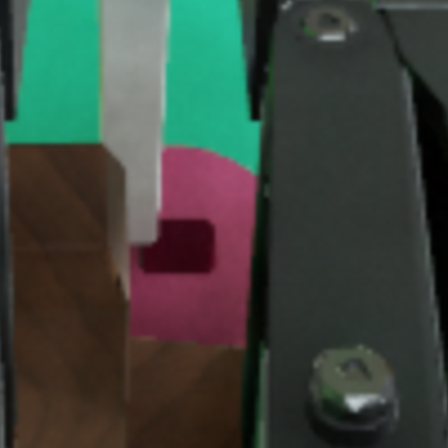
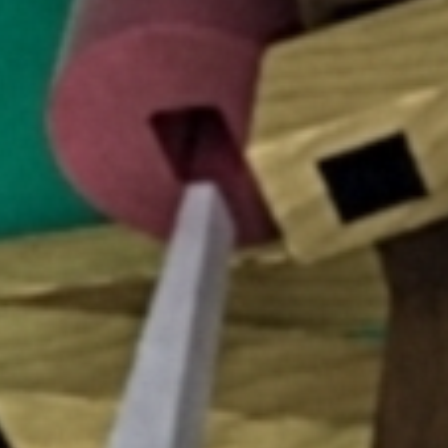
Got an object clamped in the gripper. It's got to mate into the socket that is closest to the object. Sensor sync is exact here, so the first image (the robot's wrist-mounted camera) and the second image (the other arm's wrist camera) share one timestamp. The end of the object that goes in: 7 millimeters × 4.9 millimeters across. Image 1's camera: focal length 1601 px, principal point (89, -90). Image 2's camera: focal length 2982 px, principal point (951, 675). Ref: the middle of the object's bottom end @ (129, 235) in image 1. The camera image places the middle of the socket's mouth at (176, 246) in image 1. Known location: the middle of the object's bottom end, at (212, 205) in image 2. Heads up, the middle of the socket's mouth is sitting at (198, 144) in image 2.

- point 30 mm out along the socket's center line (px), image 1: (186, 125)
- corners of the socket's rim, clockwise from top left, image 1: (137, 218), (214, 218), (217, 274), (138, 274)
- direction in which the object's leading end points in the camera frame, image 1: [0.01, 0.64, 0.77]
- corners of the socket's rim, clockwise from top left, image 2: (143, 112), (218, 102), (251, 176), (178, 186)
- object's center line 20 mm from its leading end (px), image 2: (180, 346)
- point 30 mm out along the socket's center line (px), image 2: (154, 357)
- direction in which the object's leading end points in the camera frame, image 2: [0.01, -0.79, 0.62]
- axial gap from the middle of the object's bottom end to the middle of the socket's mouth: 2.3 mm
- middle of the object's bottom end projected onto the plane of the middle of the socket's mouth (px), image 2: (215, 189)
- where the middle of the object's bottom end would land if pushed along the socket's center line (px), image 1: (128, 243)
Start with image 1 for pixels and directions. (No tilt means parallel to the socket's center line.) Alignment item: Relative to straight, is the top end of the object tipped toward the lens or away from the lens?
The top end is tipped 1.6° away from the lens.
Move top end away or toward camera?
toward
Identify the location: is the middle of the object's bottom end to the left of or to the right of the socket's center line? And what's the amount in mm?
left, 6.1 mm
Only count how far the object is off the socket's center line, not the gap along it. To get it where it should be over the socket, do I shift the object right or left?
right
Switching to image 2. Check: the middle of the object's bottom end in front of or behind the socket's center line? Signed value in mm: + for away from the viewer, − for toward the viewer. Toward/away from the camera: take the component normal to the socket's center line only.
5.5
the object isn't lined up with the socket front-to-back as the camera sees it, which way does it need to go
forward, toward the camera
